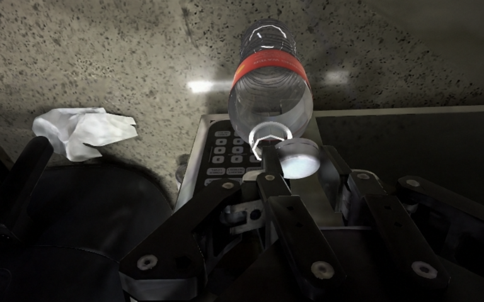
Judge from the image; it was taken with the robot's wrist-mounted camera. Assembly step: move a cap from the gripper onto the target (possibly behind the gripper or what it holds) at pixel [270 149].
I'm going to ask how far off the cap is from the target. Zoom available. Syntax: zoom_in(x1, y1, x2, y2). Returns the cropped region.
zoom_in(210, 80, 350, 220)
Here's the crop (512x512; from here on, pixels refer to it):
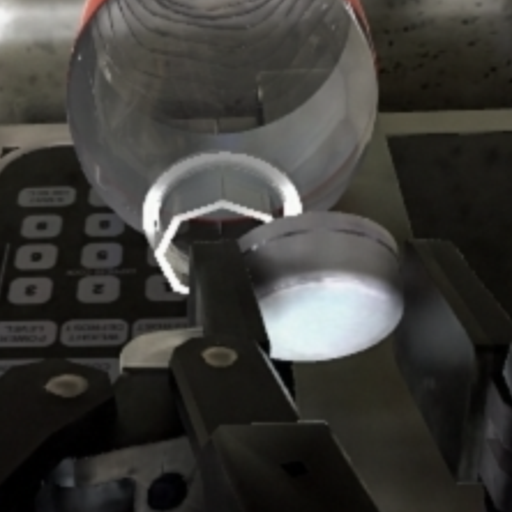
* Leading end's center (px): (309, 260)
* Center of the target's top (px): (221, 254)
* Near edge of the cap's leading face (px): (308, 209)
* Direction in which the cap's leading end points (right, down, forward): [-0.02, -0.83, 0.56]
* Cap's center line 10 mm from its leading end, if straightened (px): (314, 301)
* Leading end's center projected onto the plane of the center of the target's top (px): (303, 223)
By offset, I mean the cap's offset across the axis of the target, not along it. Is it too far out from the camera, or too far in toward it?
Too far in toward the camera, 5 mm.
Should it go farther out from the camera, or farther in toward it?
Farther out from the camera, 5 mm.
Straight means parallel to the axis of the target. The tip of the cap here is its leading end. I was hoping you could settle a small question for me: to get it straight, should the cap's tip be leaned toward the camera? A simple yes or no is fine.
No
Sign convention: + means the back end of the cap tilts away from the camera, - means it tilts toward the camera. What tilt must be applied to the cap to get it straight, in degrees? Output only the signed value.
-17
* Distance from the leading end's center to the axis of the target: 15 mm
